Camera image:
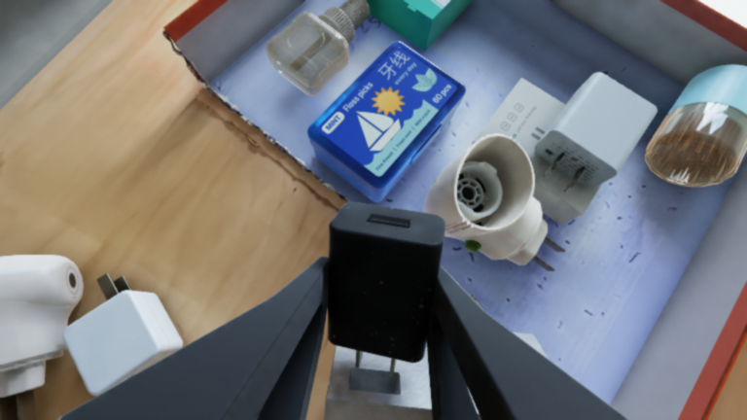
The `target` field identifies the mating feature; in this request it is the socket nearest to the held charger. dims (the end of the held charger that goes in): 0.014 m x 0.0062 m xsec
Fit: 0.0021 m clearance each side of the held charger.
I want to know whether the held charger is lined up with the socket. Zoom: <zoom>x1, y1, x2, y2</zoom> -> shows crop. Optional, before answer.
<zoom>250, 210, 460, 420</zoom>
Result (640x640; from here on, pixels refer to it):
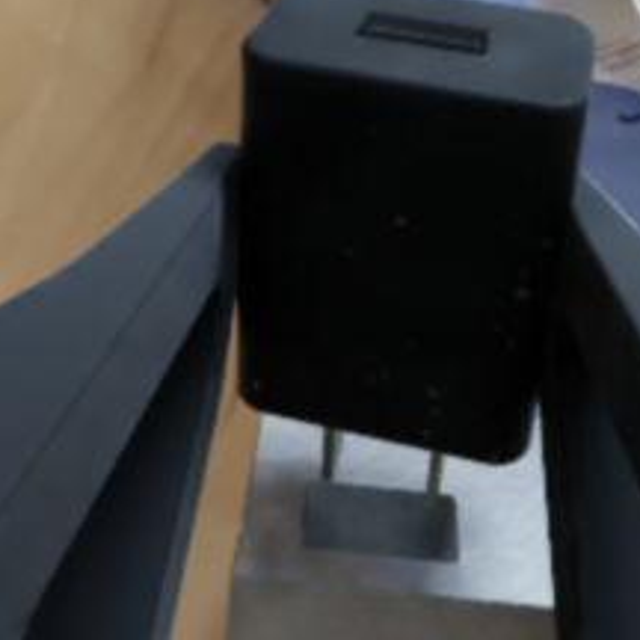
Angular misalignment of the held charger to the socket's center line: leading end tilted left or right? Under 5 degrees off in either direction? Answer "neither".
neither
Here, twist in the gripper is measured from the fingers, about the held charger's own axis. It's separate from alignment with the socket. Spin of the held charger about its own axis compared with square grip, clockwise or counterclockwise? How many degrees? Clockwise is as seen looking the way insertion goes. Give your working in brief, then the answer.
Across its leading end, its midline runs from (326, 461) to (440, 488)
Square in the fingers, that would run from (324, 469) to (441, 479)
So it's rolled about 10° clockwise
Final answer: Clockwise, 10 degrees
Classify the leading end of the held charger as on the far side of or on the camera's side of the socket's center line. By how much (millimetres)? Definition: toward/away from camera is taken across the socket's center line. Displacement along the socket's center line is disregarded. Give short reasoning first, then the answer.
Leading end at (382, 474), socket at (380, 520)
Gap along the axis ≈ 2.2 mm
Pushed straight in, it lands at (380, 489)
Its miss has a component of 30.3 px away from the camera
Scale that way ≈ 6.32 px/mm
Offset = 30.3 / 6.32 = 4.8 mm
Final answer: Far side, 4.8 mm
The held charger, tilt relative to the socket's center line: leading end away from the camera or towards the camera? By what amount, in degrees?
Away, 7 degrees
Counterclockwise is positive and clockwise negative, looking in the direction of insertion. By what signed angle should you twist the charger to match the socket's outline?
+11°
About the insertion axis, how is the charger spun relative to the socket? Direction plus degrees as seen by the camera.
CW 11°
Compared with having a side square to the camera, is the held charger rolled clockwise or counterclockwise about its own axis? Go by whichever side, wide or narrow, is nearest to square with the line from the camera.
Clockwise
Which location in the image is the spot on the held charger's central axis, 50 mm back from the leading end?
(416, 116)
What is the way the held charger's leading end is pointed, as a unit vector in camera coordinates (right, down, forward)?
[-0.07, 0.90, 0.42]
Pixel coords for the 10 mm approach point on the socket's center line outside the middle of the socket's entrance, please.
(389, 449)
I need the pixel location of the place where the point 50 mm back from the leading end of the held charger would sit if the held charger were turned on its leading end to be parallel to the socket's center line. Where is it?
(431, 90)
